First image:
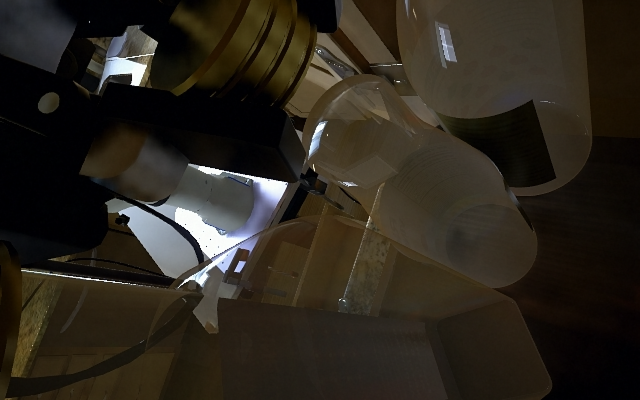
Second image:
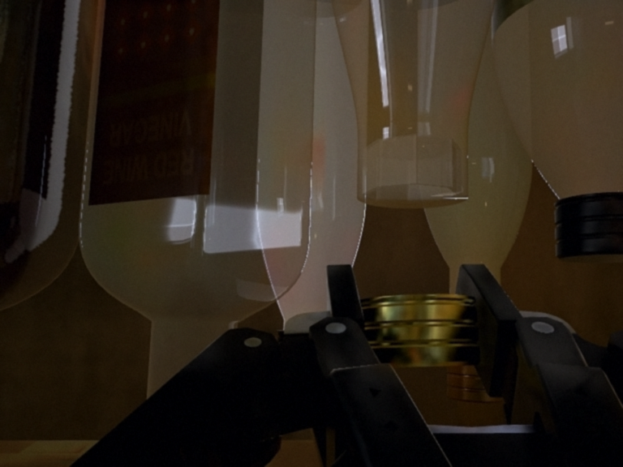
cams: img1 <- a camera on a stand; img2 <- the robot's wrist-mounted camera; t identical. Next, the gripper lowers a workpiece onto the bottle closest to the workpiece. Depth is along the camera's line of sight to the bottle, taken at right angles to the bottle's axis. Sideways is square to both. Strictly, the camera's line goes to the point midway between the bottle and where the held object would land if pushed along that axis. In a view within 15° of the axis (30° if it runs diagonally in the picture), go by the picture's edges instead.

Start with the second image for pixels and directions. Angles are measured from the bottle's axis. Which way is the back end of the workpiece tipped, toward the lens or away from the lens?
Toward the lens

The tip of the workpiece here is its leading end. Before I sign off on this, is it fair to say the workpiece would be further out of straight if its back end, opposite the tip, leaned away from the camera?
No

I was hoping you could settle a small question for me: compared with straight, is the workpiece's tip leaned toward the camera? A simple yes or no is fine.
No

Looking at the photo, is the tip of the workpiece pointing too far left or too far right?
It's pointing too far left.

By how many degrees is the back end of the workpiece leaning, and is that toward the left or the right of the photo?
4°, toward the right.

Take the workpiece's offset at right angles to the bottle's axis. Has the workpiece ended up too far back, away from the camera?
No
